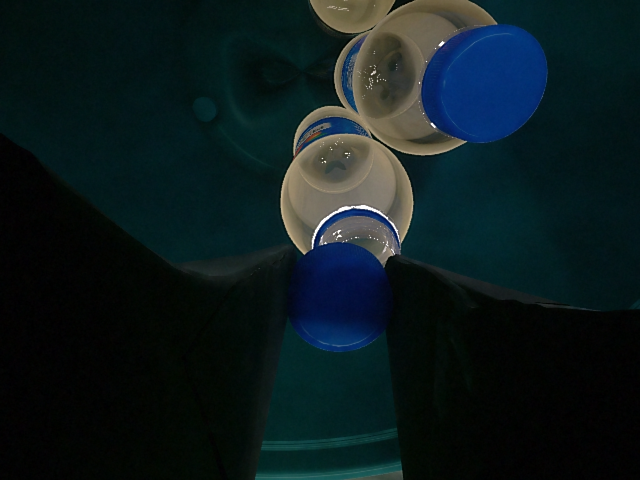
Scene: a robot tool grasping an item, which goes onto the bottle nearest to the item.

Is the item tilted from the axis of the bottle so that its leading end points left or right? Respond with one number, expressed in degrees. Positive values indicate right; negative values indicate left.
0

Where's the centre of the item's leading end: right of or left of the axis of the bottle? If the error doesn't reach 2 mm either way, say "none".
Left

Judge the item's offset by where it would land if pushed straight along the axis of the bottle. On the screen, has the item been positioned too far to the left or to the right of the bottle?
It has been positioned too far to the left.

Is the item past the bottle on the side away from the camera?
Yes

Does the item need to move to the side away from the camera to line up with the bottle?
No

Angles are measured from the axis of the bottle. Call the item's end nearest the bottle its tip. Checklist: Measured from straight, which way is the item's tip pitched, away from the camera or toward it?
The tip is pitched 5° away from the camera.

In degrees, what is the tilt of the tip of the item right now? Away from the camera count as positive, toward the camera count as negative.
+5°

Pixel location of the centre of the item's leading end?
[338, 287]

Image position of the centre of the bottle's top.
[361, 269]

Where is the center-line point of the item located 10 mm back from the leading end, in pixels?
[339, 304]

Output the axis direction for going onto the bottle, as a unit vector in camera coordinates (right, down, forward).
[-0.01, -0.43, 0.90]

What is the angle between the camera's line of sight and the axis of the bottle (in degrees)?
31°

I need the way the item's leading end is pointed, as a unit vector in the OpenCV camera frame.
[0.01, -0.36, 0.93]

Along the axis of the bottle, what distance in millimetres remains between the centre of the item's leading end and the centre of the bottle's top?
5.7 mm

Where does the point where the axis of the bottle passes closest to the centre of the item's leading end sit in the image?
[363, 278]
